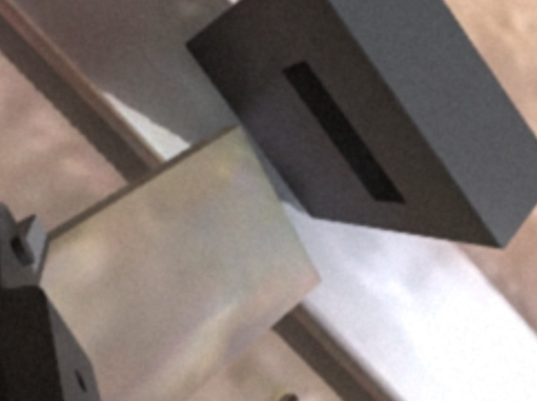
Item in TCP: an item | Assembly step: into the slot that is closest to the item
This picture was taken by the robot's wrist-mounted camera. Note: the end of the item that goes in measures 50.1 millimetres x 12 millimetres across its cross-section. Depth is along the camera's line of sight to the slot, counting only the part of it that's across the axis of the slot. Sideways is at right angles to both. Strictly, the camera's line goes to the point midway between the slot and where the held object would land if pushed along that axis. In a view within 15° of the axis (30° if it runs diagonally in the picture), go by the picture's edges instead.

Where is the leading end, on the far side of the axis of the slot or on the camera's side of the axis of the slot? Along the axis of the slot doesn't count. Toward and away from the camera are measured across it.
camera's side

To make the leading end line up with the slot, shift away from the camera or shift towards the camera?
away

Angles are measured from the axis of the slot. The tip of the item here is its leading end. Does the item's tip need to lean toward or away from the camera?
It needs to lean toward the camera.

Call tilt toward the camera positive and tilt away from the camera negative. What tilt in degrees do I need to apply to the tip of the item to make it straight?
+6°

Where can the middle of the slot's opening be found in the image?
(341, 134)

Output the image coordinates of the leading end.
(271, 202)

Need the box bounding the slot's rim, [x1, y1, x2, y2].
[280, 60, 407, 203]

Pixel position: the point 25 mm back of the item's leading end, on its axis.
(200, 255)

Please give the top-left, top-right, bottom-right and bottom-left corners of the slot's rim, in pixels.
(280, 69), (305, 60), (407, 203), (374, 200)

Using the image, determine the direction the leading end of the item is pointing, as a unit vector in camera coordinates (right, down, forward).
[0.77, -0.43, 0.47]

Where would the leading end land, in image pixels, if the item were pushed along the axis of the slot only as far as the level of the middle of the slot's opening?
(349, 128)

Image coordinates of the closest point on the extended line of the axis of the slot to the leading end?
(266, 206)

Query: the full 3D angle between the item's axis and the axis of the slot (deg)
8
